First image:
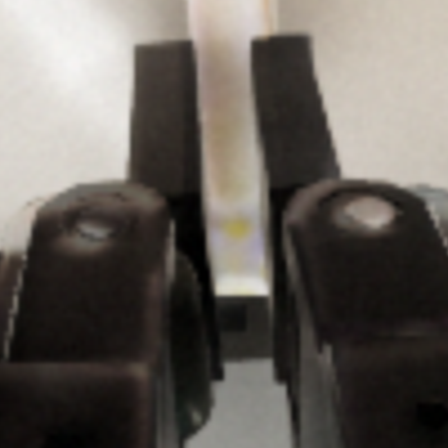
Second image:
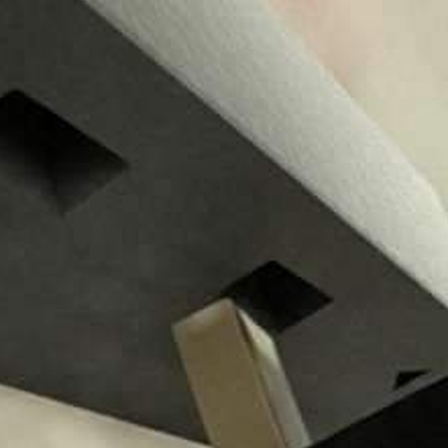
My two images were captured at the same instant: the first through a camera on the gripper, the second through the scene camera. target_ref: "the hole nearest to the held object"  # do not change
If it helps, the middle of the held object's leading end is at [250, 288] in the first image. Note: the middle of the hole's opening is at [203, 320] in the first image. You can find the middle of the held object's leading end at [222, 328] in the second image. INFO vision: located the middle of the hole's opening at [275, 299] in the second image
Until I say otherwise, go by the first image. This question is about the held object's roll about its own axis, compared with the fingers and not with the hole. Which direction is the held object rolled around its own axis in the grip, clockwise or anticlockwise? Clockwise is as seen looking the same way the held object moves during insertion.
Clockwise
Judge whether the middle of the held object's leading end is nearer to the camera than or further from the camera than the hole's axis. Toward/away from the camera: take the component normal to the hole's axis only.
Further
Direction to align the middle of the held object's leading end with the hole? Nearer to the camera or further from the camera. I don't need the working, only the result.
Nearer
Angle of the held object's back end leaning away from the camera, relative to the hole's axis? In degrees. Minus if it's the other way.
+1
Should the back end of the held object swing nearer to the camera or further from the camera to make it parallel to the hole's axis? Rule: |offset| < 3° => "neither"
neither
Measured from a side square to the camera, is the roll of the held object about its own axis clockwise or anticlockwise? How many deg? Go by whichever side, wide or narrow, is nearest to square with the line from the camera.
13° clockwise
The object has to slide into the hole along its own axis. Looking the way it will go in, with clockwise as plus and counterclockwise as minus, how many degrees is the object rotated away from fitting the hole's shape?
+11°
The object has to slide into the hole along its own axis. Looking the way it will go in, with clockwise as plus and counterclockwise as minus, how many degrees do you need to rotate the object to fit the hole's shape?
-11°
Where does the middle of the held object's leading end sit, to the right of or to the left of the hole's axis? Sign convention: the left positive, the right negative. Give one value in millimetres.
-6.1
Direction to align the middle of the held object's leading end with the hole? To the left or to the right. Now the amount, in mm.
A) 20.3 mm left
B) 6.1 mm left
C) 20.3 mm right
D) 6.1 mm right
B
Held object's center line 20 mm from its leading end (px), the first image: [239, 148]
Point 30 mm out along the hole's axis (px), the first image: [182, 110]
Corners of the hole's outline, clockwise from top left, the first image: [162, 309], [246, 304], [246, 331], [160, 336]
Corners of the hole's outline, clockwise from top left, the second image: [209, 298], [272, 258], [335, 300], [278, 334]
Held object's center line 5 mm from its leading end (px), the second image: [245, 392]
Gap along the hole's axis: 3.0 mm
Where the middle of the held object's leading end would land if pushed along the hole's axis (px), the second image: [209, 292]
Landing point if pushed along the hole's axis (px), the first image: [252, 306]
